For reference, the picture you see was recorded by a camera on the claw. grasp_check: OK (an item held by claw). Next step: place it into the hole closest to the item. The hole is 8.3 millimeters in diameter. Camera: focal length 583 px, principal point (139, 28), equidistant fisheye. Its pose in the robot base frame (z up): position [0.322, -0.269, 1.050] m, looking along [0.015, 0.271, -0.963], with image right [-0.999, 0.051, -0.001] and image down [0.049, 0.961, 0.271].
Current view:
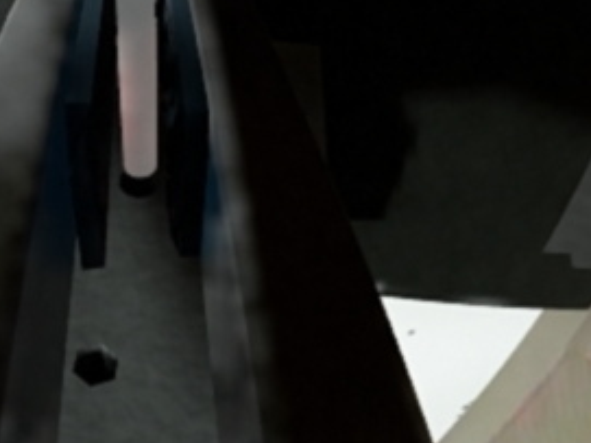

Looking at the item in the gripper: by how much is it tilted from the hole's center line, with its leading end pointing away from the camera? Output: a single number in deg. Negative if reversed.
-4
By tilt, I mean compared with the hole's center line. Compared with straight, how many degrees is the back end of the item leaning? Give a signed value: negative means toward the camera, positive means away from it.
+4°
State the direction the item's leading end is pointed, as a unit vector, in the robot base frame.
[0.03, 0.95, -0.33]
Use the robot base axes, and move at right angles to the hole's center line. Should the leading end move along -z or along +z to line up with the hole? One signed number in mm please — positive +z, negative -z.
+2.0
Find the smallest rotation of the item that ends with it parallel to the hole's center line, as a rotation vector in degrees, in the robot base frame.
[-4, 0, 0]
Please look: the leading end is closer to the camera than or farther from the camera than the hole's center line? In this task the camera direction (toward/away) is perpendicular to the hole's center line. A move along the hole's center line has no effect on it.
farther
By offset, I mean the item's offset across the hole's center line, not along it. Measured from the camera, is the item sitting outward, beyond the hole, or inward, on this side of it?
Outward
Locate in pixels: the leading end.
(140, 166)
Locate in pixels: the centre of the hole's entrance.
(138, 181)
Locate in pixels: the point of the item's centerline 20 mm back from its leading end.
(138, 94)
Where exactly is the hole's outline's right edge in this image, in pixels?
(159, 181)
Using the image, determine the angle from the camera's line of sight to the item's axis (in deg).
42
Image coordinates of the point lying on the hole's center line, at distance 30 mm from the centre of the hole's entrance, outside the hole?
(136, 76)
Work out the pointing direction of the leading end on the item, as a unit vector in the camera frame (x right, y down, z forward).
[0.02, 0.82, 0.57]
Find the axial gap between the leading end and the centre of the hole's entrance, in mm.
2.3
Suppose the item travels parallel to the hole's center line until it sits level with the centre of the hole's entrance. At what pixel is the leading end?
(140, 173)
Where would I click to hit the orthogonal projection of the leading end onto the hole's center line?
(138, 175)
